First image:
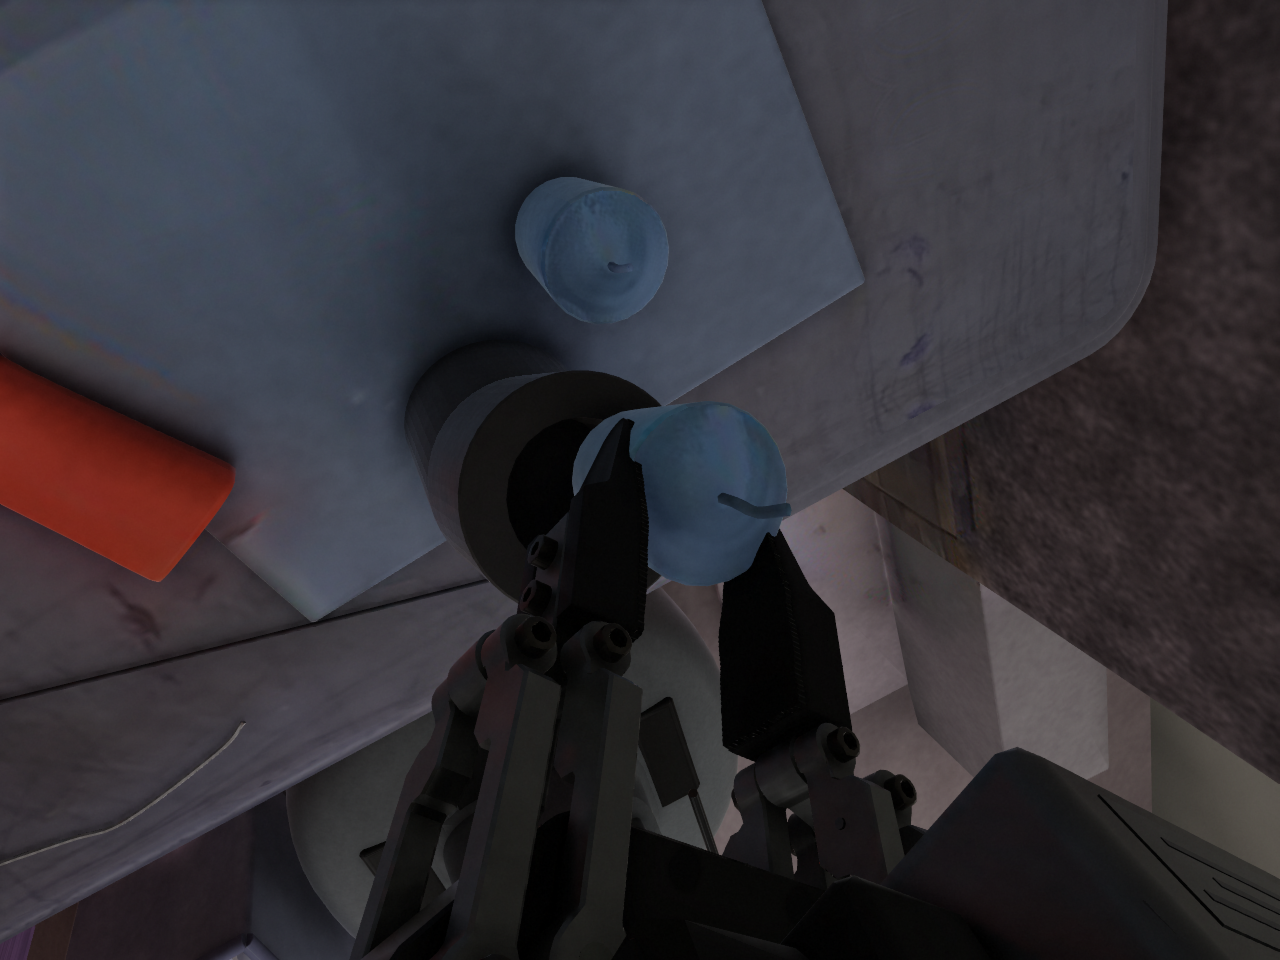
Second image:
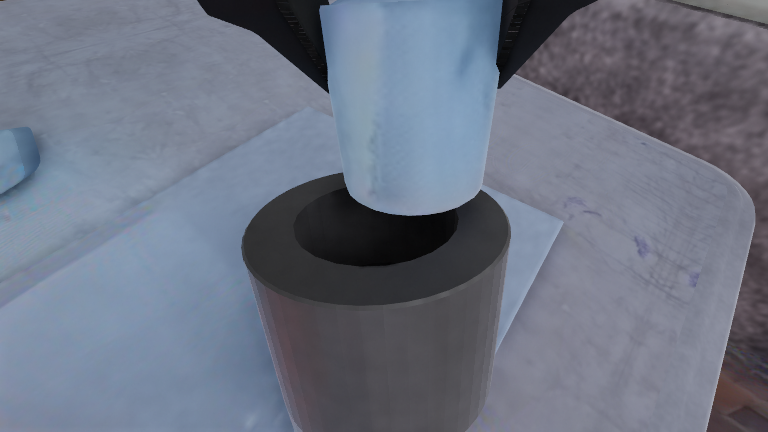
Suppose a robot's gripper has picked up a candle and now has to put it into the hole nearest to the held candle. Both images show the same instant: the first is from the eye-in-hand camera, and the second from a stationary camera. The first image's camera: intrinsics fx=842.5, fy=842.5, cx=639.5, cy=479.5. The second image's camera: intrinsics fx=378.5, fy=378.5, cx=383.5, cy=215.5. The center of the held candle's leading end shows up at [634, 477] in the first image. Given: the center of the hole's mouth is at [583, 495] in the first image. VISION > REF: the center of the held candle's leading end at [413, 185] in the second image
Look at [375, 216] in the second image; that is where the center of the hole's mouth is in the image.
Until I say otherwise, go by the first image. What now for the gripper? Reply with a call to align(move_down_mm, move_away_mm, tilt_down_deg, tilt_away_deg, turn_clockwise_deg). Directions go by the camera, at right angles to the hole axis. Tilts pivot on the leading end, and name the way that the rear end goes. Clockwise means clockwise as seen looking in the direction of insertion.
align(7.6, -10.2, 0, 0, 0)
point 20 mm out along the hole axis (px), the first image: [612, 504]
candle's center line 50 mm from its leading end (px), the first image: [732, 500]
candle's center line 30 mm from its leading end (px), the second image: [411, 57]
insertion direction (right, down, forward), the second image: [0.05, 0.87, 0.49]
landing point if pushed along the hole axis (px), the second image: [413, 198]
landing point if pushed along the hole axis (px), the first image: [628, 476]
